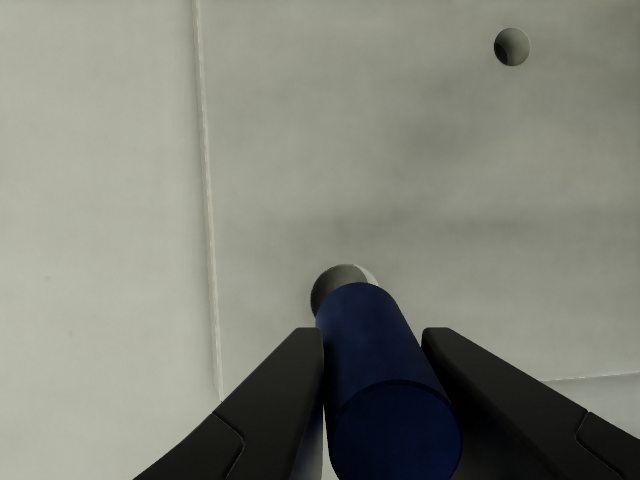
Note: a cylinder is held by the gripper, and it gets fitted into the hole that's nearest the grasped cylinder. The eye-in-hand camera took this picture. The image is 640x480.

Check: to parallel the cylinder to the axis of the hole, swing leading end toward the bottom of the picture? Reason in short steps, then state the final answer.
Leading end at [358, 323]
30 mm back along its center line: [377, 384]
If it were straight, that would be at [395, 357]
The difference has a component of 27.7 px toward the bottom of the picture
At about 6.75 px/mm, that's 27.7 / 6.75 = 4.1 mm
Its tail end leans asin(4.1 / 30) = 8° that way, so its leading end points toward the top of the picture
Answer: Yes
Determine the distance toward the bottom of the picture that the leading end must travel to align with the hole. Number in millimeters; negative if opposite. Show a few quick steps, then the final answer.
Leading end at [358, 323], hole at [345, 299]
Gap along the axis ≈ 33.2 mm
Pushed straight in, it lands at [333, 300]
Its miss has a component of 1.2 px toward the bottom of the picture
Scale that way ≈ 4.19 px/mm
Offset = 1.2 / 4.19 = 0.3 mm
Answer: -0.3
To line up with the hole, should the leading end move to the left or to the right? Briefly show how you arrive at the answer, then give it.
Leading end at [358, 323], hole at [345, 299]
Gap along the axis ≈ 33.2 mm
Pushed straight in, it lands at [333, 300]
Its miss has a component of 12.8 px to the left
Scale that way ≈ 4.16 px/mm
Offset = 12.8 / 4.16 = 3.1 mm
Answer: Right
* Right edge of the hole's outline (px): [380, 298]
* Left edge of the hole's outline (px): [310, 300]
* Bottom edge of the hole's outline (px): [345, 334]
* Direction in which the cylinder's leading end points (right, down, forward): [-0.04, -0.18, 0.98]
